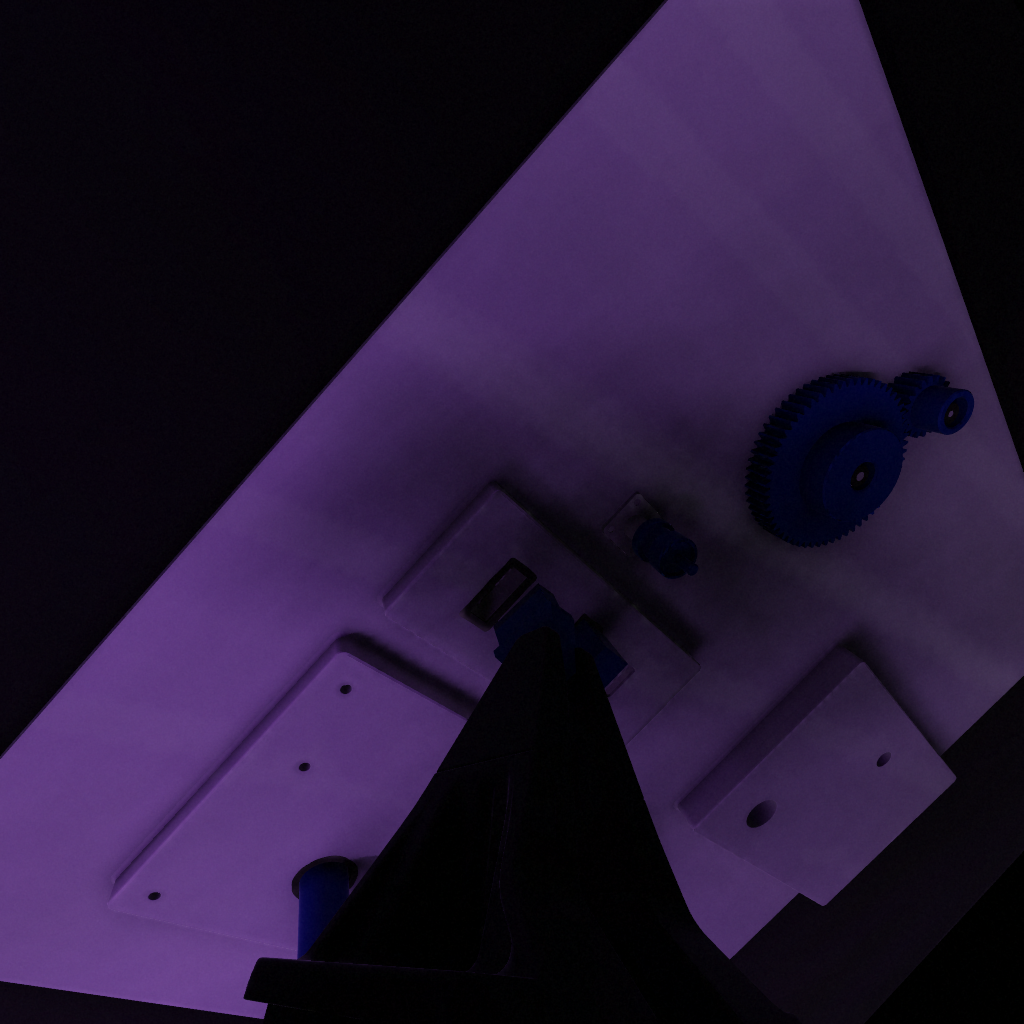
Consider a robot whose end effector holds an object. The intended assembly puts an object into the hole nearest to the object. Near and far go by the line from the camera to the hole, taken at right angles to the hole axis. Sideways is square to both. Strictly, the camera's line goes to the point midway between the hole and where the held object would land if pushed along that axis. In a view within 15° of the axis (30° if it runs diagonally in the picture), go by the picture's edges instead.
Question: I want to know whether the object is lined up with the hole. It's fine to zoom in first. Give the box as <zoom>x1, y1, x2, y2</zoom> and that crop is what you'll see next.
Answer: <zoom>450, 510, 610, 670</zoom>
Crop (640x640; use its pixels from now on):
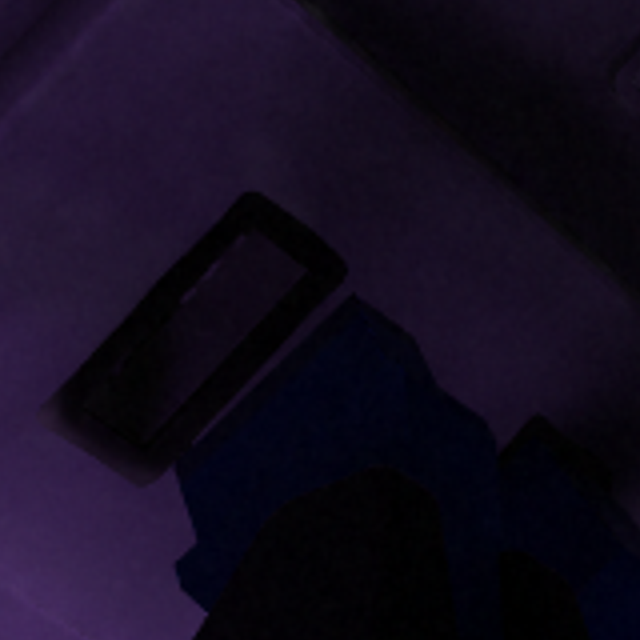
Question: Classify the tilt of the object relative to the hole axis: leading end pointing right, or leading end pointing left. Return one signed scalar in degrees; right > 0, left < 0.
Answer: 6.5
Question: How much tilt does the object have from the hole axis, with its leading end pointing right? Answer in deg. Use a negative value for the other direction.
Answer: 6.5
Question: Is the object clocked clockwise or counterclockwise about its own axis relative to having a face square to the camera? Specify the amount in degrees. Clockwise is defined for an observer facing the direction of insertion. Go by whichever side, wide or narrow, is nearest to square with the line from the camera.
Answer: Counterclockwise, 26.7°
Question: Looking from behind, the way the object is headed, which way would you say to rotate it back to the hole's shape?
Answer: Clockwise.
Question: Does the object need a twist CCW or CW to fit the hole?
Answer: It needs a 2.0° twist CW.
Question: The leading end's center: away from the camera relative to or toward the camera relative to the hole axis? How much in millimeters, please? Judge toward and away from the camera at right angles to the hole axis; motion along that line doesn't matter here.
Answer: Toward, 2.3 mm
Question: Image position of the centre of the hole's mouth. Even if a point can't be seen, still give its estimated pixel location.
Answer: (196, 340)
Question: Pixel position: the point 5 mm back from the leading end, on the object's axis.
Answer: (311, 447)
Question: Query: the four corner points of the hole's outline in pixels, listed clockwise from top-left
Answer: (249, 223), (314, 274), (145, 454), (77, 408)
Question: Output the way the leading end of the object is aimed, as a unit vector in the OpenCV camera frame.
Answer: [-0.24, -0.48, 0.84]
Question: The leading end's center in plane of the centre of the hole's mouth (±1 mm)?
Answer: No
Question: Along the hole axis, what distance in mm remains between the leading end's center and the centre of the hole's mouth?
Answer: 15.7 mm
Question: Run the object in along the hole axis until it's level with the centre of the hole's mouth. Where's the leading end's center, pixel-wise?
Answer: (225, 293)
